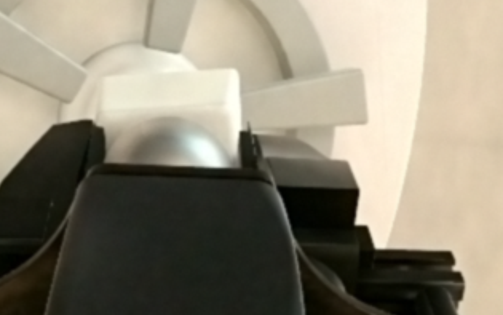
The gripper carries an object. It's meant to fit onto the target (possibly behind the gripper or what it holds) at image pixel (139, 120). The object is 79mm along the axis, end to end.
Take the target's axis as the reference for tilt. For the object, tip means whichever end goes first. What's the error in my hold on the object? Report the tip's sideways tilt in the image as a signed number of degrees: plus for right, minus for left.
12.3°

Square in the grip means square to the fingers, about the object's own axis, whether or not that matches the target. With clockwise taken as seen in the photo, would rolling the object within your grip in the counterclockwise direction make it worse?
Yes

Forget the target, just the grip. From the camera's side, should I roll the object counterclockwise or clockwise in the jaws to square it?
clockwise
